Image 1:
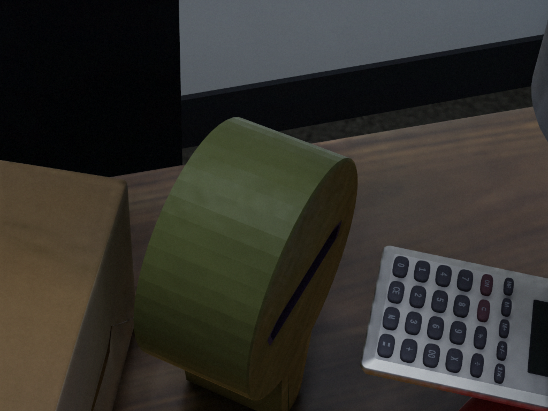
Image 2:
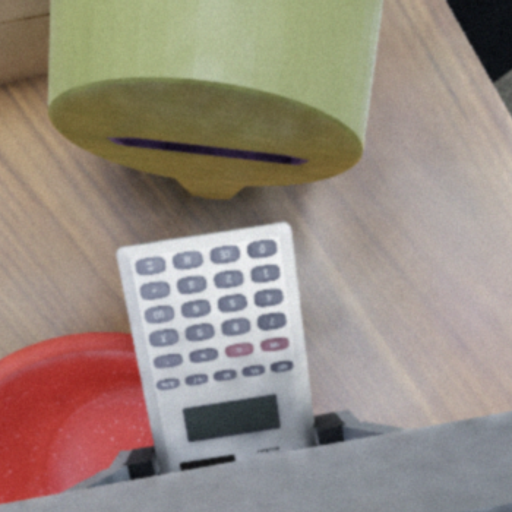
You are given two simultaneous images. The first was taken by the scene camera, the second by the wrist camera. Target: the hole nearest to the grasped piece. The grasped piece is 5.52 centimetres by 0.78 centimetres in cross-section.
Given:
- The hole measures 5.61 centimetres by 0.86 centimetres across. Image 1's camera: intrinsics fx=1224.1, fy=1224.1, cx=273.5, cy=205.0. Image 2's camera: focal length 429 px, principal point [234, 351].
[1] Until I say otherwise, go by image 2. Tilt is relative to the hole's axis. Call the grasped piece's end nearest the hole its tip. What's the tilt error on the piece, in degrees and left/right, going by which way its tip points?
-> 14° left
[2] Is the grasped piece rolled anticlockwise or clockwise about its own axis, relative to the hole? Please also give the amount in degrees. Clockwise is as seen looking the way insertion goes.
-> 0°
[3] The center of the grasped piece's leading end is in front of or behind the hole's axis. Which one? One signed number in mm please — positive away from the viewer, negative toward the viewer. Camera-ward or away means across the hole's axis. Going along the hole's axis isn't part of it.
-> 0
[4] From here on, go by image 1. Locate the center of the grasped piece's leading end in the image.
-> [371, 306]
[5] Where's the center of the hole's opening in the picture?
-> [306, 280]
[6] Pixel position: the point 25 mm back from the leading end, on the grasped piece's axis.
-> [443, 321]
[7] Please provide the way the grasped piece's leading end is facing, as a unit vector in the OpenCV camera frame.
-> [-0.98, -0.20, 0.09]
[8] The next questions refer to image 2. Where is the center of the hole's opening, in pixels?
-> [209, 151]
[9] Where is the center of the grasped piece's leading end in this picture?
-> [202, 234]
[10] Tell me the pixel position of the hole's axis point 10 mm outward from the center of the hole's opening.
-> [206, 185]
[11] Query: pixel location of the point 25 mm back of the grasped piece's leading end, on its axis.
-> [215, 312]
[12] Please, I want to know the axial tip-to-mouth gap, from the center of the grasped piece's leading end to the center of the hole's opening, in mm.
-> 25 mm
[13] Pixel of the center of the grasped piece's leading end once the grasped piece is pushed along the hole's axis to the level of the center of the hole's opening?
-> [209, 150]
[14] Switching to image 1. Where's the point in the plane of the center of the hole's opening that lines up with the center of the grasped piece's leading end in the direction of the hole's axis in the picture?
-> [306, 280]
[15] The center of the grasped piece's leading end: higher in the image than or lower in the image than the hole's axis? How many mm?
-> 0 mm
